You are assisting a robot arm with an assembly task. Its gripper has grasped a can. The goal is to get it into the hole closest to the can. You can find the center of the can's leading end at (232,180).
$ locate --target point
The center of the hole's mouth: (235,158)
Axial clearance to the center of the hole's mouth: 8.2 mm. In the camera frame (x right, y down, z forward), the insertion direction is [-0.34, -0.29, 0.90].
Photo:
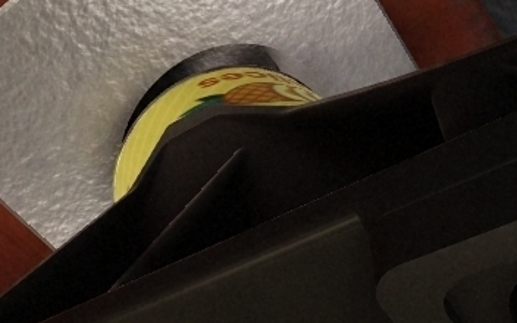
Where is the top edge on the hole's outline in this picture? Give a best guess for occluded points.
(236,42)
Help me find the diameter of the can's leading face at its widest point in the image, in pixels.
240
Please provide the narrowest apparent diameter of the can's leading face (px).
209
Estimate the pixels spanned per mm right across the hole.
3.3
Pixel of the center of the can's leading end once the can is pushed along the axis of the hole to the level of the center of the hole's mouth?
(222,170)
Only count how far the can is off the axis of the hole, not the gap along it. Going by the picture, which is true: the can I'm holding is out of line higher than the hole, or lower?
lower
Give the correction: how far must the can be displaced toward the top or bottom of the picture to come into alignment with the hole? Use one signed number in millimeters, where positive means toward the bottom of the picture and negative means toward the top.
-3.1 mm
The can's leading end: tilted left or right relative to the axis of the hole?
Right
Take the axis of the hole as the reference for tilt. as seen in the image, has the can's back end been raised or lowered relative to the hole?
it's been lowered.
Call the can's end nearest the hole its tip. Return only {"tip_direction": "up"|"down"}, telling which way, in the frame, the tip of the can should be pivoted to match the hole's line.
{"tip_direction": "down"}
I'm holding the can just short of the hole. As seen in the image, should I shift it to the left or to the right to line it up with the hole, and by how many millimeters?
To the right, 4.0 mm
